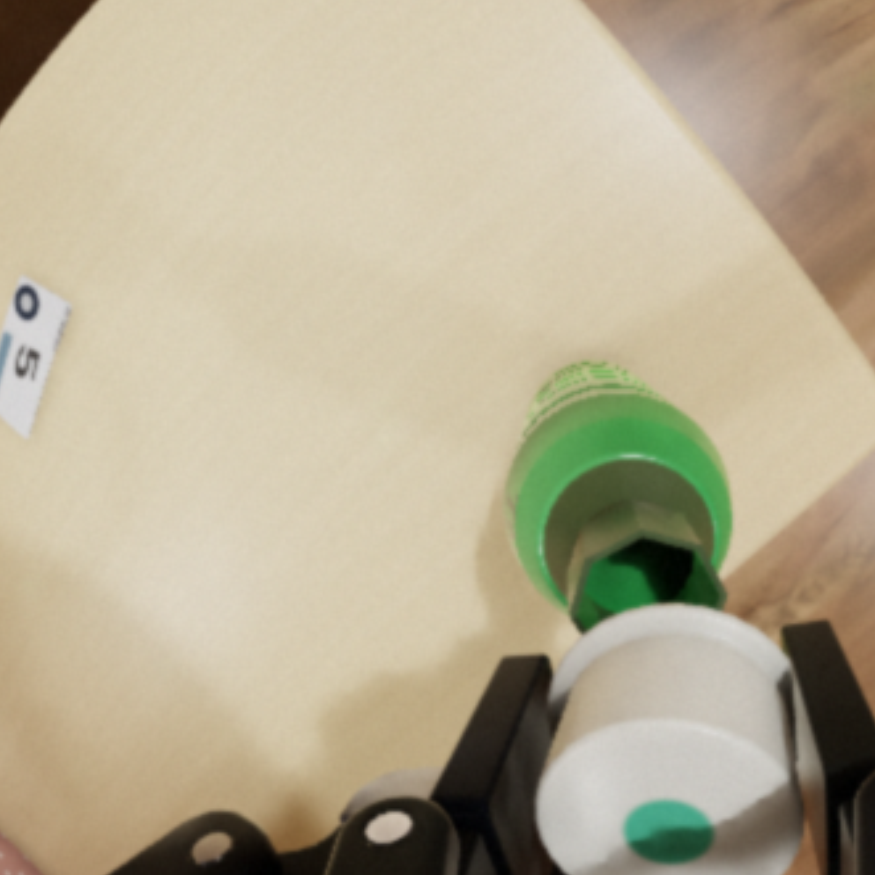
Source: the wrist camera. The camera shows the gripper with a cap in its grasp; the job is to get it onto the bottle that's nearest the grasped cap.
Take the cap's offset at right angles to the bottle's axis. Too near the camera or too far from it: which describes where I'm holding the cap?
Too far from it.
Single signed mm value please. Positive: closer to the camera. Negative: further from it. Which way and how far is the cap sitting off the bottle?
-2.1
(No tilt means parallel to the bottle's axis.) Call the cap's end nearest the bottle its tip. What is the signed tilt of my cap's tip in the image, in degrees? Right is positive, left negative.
12°
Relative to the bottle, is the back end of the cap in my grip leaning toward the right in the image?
No
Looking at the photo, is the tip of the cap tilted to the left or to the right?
To the right.
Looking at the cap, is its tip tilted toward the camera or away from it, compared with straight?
away
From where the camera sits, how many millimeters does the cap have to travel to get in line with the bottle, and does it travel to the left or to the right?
1.2 mm, to the right
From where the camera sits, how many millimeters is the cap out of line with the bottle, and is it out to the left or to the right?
1.2 mm, to the left
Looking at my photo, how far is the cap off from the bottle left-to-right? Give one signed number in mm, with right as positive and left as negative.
-1.2 mm
